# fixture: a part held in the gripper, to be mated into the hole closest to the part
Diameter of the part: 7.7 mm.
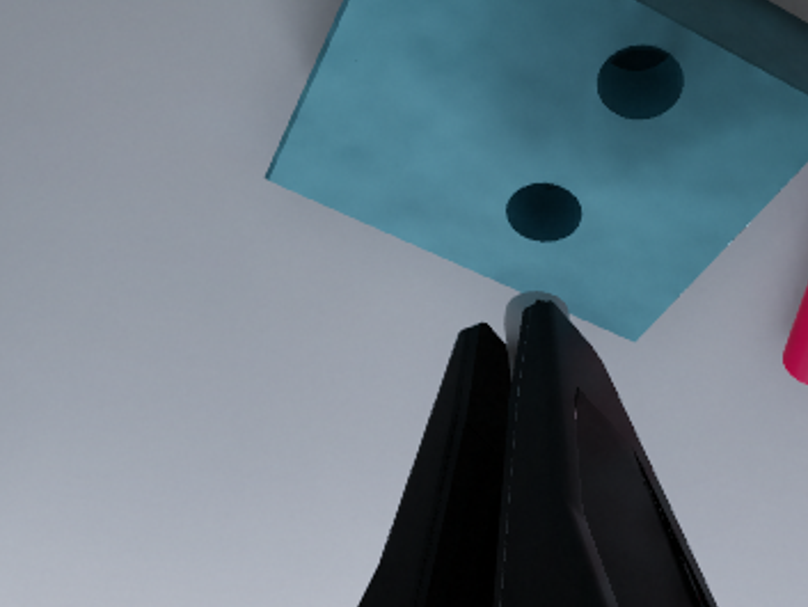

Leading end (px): [537, 313]
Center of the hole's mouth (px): [543, 213]
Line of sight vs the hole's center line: 39°
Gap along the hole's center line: 13 mm
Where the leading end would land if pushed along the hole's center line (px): [543, 241]
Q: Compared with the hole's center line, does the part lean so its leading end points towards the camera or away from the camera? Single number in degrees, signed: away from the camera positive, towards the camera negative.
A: -1
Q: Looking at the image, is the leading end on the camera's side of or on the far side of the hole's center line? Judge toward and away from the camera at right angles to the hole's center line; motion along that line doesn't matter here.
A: Far side
